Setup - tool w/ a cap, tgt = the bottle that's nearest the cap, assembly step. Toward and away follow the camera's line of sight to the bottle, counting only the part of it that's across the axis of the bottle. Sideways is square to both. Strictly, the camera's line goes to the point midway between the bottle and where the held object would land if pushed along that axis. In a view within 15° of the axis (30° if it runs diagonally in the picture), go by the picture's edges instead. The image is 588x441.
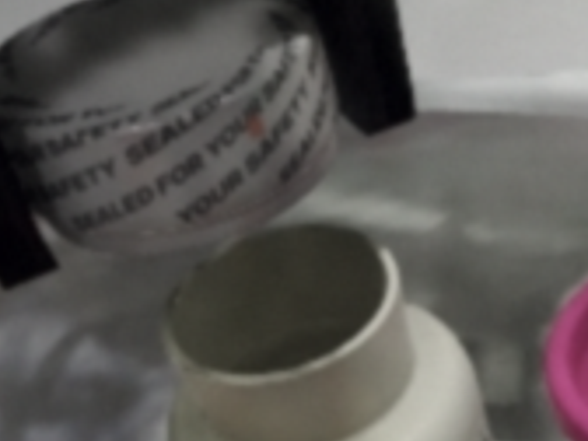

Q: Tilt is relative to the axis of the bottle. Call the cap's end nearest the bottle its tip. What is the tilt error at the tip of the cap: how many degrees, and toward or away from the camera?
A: 2° toward the camera
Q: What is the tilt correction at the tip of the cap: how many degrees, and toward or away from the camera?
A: 2° away from the camera
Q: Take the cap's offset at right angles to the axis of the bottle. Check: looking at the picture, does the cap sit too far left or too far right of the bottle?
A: Too far left
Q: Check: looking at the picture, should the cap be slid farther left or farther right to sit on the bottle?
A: Farther right
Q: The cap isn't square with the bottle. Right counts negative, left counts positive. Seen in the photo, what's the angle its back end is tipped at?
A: -2°
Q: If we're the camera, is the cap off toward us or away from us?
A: away from us
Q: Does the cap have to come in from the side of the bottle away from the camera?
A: Yes
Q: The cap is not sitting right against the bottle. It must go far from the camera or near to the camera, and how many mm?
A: Near to the camera, by 5.4 mm.
